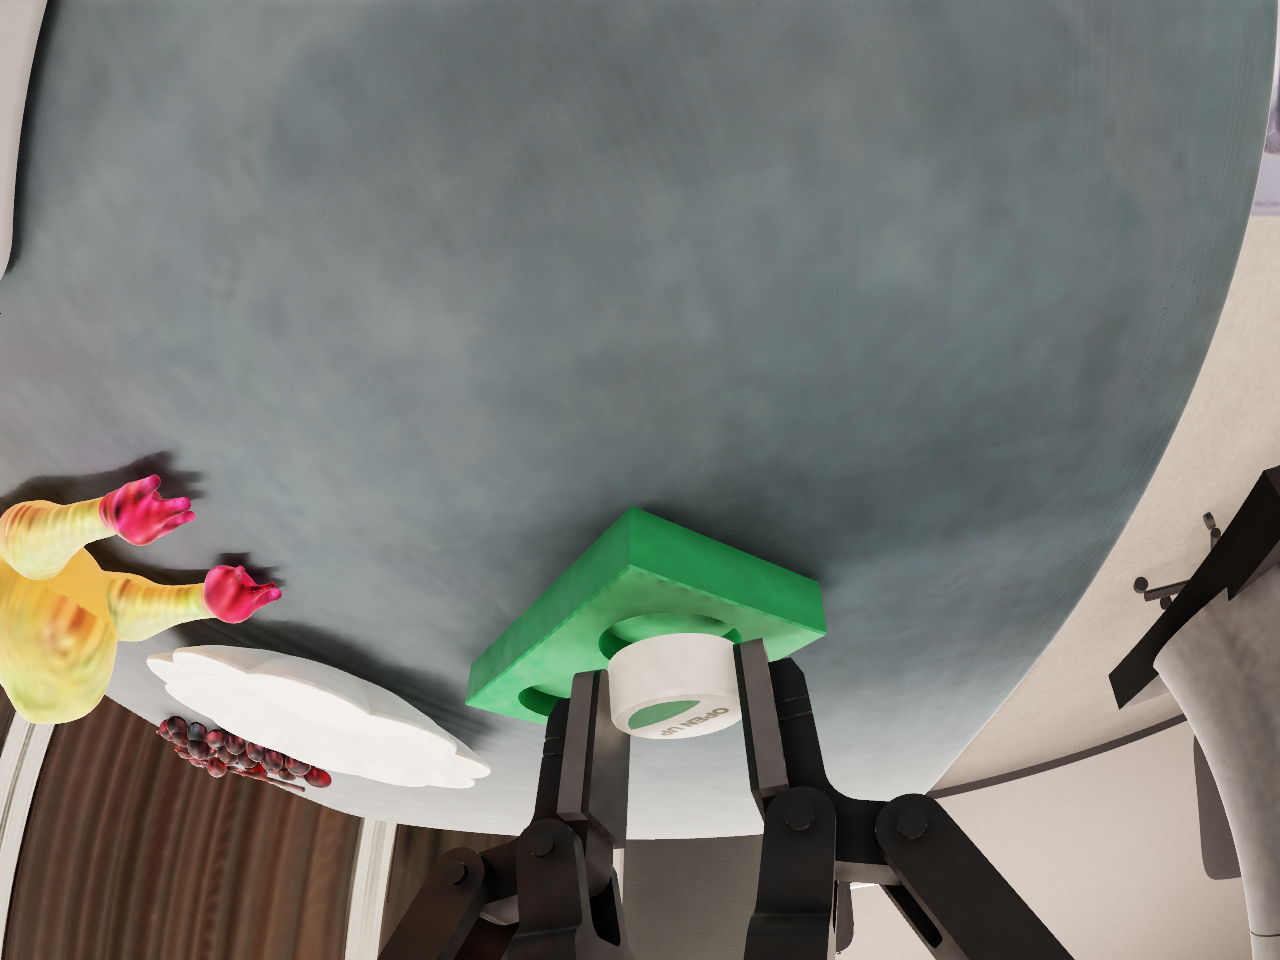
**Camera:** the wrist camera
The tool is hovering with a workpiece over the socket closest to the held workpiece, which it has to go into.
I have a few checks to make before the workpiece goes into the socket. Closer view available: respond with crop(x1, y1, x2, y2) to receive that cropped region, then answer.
crop(520, 450, 850, 780)
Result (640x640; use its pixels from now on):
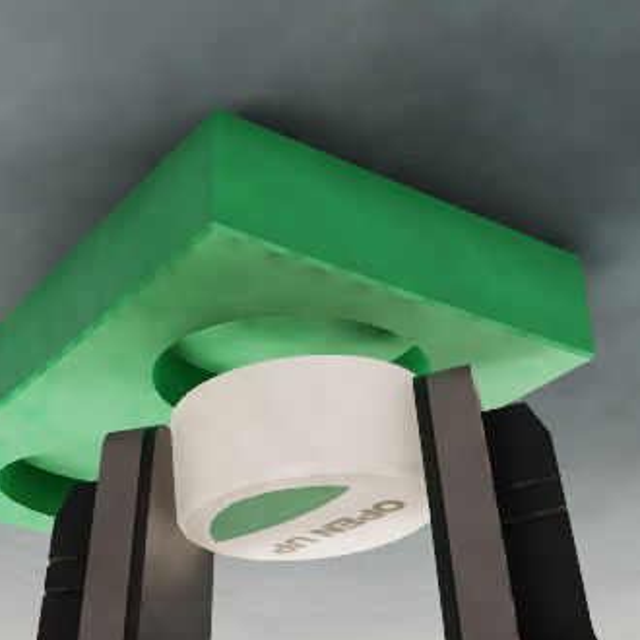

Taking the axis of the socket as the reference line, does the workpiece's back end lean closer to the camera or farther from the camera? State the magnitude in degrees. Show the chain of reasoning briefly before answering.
If it were straight, the workpiece would be seen about 66° from end-on
It's seen about 65° from end-on
Its back end leans 66 - 65 = 1° closer to the camera, so its leading end points farther from the camera
So: 1 degree closer

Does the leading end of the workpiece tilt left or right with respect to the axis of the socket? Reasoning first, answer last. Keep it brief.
Leading end at (301, 415)
10 mm back along its center line: (309, 490)
If it were straight, that would be at (302, 491)
The difference has a component of 6.8 px right
At about 8.56 px/mm, that's 6.8 / 8.56 = 0.8 mm
Its back end leans asin(0.8 / 10) = 5° that way, so its leading end points left
So: Left

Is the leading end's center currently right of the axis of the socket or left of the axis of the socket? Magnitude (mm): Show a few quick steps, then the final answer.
Leading end at (301, 415), socket at (291, 381)
Gap along the axis ≈ 8.9 mm
Pushed straight in, it lands at (300, 350)
Its miss has a component of 9.3 px right
Scale that way ≈ 7.8 px/mm
Offset = 9.3 / 7.8 = 1.2 mm
So: 1.2 mm right

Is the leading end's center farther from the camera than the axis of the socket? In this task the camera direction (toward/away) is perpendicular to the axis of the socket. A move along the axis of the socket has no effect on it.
No

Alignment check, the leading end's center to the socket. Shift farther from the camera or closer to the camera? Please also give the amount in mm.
9.1 mm farther
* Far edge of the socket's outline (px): (292, 435)
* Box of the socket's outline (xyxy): [152, 315, 431, 435]
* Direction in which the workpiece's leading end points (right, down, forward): [-0.06, -0.73, 0.68]
